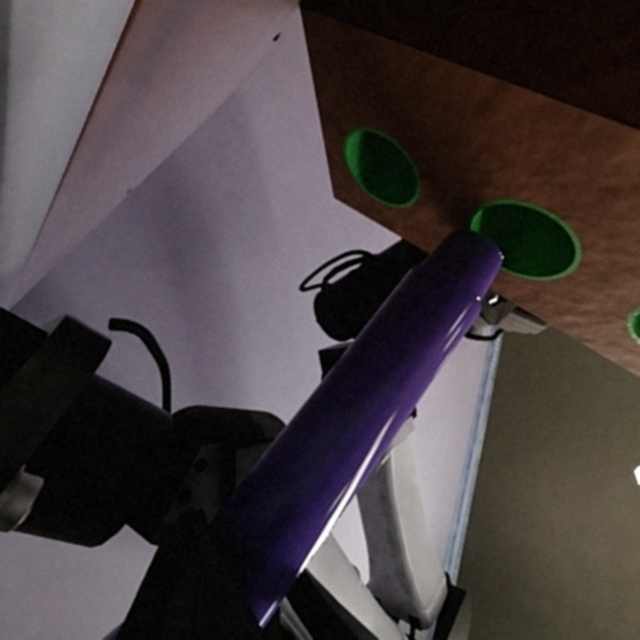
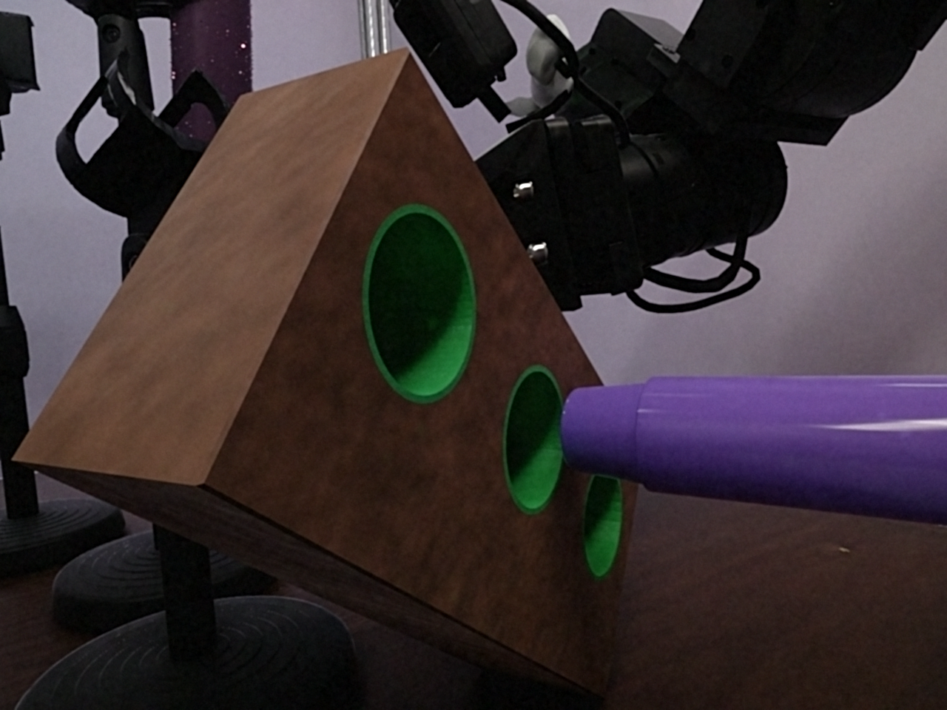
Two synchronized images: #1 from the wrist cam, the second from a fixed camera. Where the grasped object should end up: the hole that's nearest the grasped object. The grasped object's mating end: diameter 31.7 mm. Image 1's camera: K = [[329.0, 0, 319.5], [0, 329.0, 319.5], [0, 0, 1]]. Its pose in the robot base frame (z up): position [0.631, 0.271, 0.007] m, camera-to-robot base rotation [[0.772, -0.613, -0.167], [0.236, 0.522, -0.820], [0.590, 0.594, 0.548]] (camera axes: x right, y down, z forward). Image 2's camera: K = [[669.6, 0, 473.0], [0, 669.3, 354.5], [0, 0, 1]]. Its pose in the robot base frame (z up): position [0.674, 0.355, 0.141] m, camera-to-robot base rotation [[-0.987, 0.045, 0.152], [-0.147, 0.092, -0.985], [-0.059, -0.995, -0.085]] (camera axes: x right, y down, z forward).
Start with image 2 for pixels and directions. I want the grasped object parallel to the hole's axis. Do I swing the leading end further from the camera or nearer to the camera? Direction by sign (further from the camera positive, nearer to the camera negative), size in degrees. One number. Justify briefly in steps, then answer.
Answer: If it were straight, the grasped object would be seen about 68° from end-on
It's seen about 67° from end-on
Its back end leans 68 - 67 = 1° nearer to the camera, so its leading end points further from the camera
Final answer: -1

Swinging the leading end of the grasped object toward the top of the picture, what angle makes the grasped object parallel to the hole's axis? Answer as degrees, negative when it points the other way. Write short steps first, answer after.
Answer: Leading end at (575, 429)
50 mm back along its center line: (760, 439)
If it were straight, that would be at (760, 438)
The difference has a component of 0.7 px toward the bottom of the picture
At about 3.98 px/mm, that's 0.7 / 3.98 = 0.2 mm
Its back end leans asin(0.2 / 50) = 0° that way
Final answer: 0

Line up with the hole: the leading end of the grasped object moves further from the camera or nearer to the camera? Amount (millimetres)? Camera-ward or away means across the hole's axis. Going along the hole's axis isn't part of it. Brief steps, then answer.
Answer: Image 2: leading end at (575, 429), hole at (537, 439)
Image 1: leading end at (474, 249), hole at (518, 243)
Let g be the gap along the axis, d the offset away from image 2's camera, and s the offset downward in image 2
s ≈ -3.3 mm
In image 2 it looks 10.8 mm out along the axis: 0.91 g + 0.42 d = 10.8
In image 1 it looks -12.1 mm across the axis (right is positive): -0.91 d - 0.41 s = -12.1
Solving: g = 5.0 mm, d = 14.8 mm
Final answer: 14.8 mm nearer

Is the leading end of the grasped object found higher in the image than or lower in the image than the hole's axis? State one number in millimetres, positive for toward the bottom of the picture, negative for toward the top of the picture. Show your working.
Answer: Leading end at (575, 429), hole at (537, 439)
Gap along the axis ≈ 5.1 mm
Pushed straight in, it lands at (559, 428)
Its miss has a component of 11.7 px toward the top of the picture
Scale that way ≈ 3.53 px/mm
Offset = 11.7 / 3.53 = 3.3 mm
Final answer: -3.3
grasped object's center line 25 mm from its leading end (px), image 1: (440, 295)
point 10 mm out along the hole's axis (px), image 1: (503, 262)
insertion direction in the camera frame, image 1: [0.63, -0.76, 0.15]
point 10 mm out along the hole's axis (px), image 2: (571, 441)
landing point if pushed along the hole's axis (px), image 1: (481, 240)
